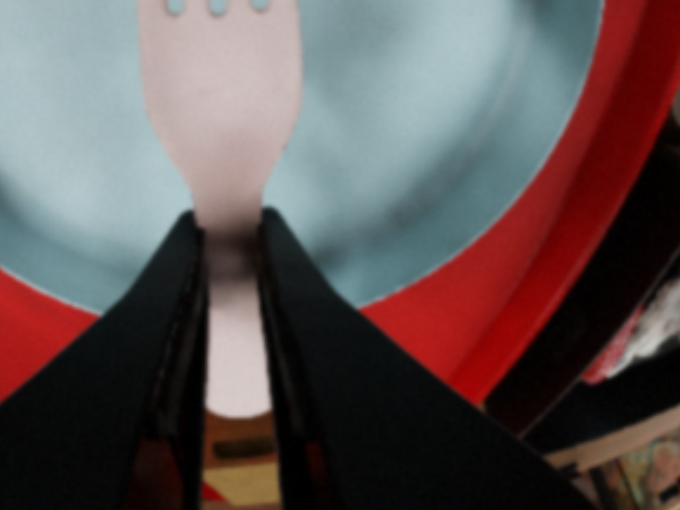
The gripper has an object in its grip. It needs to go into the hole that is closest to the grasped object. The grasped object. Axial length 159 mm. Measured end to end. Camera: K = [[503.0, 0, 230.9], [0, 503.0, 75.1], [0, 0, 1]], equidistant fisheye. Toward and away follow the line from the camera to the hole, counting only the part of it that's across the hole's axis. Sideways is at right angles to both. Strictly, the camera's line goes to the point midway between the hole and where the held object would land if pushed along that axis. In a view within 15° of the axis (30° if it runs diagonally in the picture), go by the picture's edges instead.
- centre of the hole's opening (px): x=245, y=448
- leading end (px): x=241, y=413
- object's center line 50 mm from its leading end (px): x=236, y=341
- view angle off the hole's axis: 27.0°
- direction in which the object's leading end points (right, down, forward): [0.04, 0.87, 0.49]
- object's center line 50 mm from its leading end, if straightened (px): x=187, y=334
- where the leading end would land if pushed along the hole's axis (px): x=259, y=438
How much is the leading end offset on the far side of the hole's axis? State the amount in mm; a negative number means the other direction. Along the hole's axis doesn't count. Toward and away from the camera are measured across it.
0.3
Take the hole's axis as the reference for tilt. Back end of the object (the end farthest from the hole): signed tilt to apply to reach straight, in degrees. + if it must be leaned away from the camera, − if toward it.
11.3°
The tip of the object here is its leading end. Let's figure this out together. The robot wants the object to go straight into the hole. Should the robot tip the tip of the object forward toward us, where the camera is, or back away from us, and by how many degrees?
Forward toward us, 11.3 degrees.
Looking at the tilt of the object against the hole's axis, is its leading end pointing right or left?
left
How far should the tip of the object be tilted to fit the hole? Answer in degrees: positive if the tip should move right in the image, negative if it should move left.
+10.6°
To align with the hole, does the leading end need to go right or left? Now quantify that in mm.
left, 6.2 mm
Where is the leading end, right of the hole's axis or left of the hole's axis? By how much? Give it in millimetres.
right, 6.2 mm
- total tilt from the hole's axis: 15.4°
